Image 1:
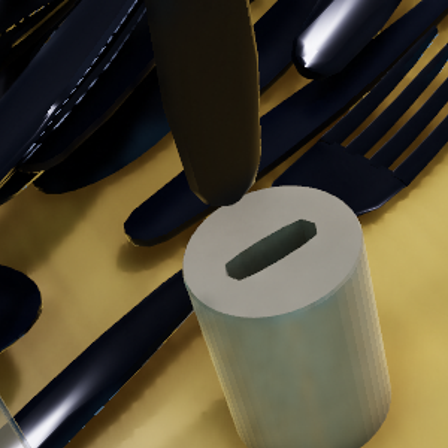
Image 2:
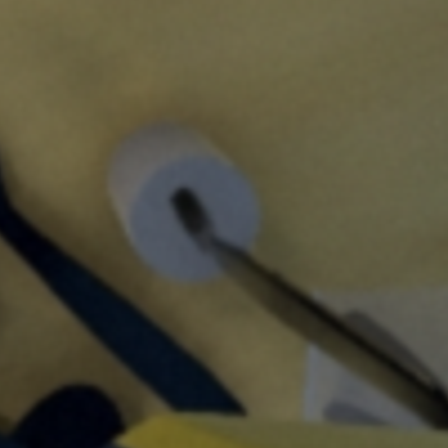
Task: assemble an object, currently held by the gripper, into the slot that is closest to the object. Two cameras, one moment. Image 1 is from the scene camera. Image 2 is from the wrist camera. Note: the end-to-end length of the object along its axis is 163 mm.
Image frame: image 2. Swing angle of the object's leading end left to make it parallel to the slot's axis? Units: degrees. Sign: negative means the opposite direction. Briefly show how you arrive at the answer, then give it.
Leading end at (218, 254)
50 mm back along its center line: (319, 329)
If it were straight, that would be at (289, 355)
The difference has a component of 31.4 px right
At about 6.28 px/mm, that's 31.4 / 6.28 = 5.0 mm
Its tail end leans asin(5.0 / 50) = 6° that way, so its leading end points left
Answer: -6

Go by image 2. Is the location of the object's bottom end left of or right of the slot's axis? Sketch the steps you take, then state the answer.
Leading end at (218, 254), slot at (195, 220)
Gap along the axis ≈ 12.7 mm
Pushed straight in, it lands at (205, 235)
Its miss has a component of 9.0 px right
Scale that way ≈ 4.79 px/mm
Offset = 9.0 / 4.79 = 1.9 mm
Answer: Right

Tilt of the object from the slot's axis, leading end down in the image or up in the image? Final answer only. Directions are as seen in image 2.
Down

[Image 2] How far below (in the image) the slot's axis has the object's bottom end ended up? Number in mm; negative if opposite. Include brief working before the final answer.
Leading end at (218, 254), slot at (195, 220)
Gap along the axis ≈ 12.7 mm
Pushed straight in, it lands at (205, 235)
Its miss has a component of 15.2 px down in the image
Scale that way ≈ 4.62 px/mm
Offset = 15.2 / 4.62 = 3.3 mm
Answer: +3.3

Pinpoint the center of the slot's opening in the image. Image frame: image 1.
(270, 249)

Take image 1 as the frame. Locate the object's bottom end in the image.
(231, 197)

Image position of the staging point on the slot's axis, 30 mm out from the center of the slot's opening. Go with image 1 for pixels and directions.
(225, 77)

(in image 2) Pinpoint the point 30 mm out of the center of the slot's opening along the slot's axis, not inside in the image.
(228, 267)

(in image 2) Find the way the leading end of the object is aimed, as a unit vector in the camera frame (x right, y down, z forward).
[-0.41, -0.24, 0.88]

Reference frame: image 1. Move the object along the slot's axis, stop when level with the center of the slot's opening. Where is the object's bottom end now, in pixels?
(250, 263)

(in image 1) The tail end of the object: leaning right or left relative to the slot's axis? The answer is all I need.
Right
